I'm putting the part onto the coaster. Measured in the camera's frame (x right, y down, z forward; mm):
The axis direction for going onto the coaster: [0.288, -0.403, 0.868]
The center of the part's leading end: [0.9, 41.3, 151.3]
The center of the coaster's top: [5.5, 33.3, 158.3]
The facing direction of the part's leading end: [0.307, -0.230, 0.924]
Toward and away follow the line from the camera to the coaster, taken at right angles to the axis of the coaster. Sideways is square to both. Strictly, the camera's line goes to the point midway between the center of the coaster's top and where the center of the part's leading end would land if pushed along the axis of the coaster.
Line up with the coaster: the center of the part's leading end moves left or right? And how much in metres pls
Right, 0.0003 m
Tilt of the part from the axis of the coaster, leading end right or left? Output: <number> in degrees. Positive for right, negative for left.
5
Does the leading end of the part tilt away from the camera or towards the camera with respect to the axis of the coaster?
Away
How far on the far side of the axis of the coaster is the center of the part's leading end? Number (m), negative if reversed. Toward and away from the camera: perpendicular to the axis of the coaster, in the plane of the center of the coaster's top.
0.0045
